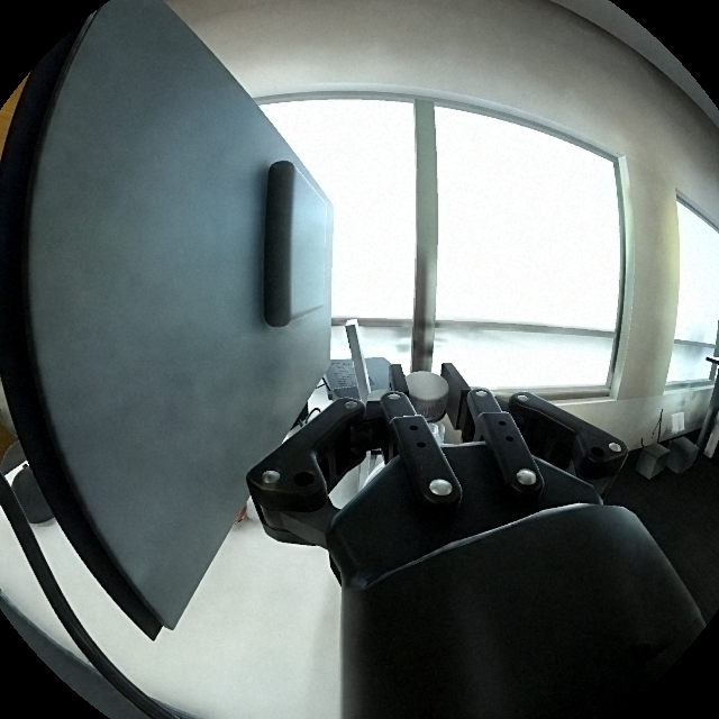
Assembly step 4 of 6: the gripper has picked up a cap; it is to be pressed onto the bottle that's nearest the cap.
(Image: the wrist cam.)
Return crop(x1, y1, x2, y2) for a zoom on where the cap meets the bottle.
crop(360, 350, 480, 470)
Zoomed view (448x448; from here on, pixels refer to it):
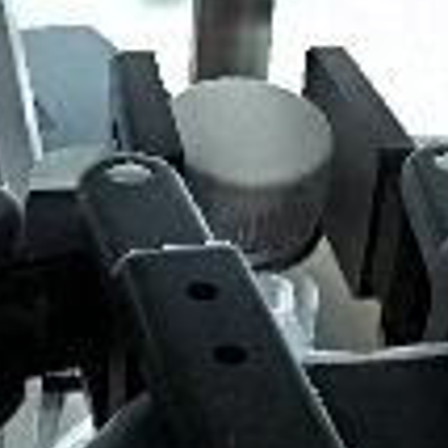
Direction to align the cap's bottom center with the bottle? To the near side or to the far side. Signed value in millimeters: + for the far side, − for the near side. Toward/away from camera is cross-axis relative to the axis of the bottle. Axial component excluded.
-4.9
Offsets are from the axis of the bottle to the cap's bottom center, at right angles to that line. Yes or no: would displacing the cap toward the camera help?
Yes
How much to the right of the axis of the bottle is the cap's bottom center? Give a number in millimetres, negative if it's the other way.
+0.1
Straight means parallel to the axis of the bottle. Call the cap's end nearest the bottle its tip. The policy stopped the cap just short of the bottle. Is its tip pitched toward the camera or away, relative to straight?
Its tip is pitched away from the camera.
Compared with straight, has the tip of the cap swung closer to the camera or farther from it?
farther
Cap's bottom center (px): (234, 215)
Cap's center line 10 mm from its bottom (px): (241, 162)
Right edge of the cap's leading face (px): (324, 225)
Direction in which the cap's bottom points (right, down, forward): [0.01, 0.85, 0.53]
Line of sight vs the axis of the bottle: 63.7 deg
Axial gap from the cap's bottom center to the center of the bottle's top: 9.9 mm
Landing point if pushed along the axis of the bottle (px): (228, 275)
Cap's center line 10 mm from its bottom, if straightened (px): (239, 151)
